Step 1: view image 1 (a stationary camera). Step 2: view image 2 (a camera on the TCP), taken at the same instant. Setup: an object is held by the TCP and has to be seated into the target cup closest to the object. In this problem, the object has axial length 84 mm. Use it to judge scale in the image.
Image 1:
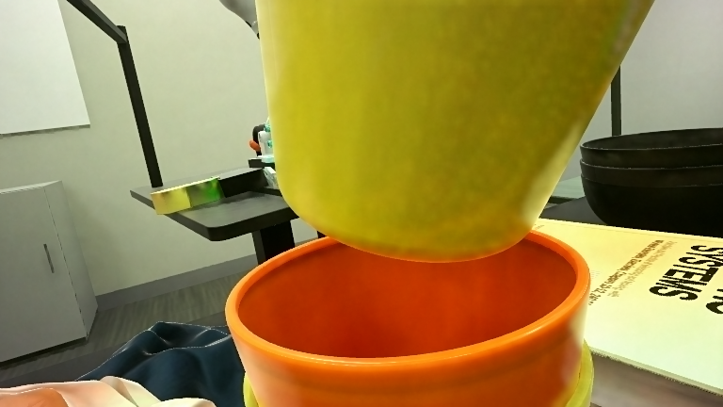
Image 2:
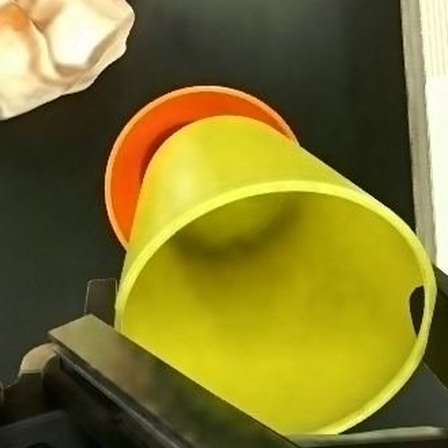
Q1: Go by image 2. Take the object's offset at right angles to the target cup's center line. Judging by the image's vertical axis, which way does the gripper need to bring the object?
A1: Down

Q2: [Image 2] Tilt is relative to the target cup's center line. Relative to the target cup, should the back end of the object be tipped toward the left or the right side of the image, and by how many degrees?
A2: Toward the left side, 4 degrees

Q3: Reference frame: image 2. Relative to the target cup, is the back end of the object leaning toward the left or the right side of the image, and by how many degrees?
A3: Toward the right side, 4 degrees

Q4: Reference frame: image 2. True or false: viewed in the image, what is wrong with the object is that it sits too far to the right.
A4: True

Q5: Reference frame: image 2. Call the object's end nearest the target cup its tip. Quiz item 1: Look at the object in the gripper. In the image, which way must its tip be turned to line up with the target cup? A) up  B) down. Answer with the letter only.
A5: B
